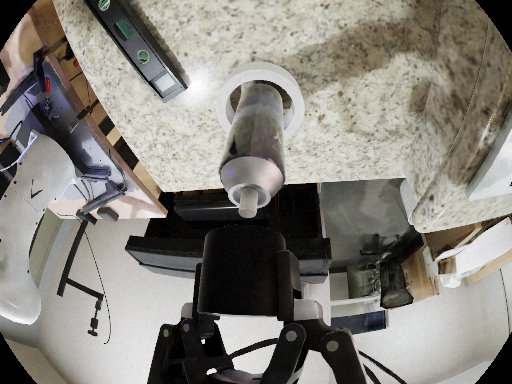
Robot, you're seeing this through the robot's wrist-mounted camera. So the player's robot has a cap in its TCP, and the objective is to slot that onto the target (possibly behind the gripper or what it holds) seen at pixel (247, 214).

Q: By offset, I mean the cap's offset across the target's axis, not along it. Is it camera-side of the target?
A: No.
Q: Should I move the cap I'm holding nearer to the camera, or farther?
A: I should move it nearer.
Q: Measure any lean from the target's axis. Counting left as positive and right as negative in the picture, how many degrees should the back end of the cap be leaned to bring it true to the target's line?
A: 4°
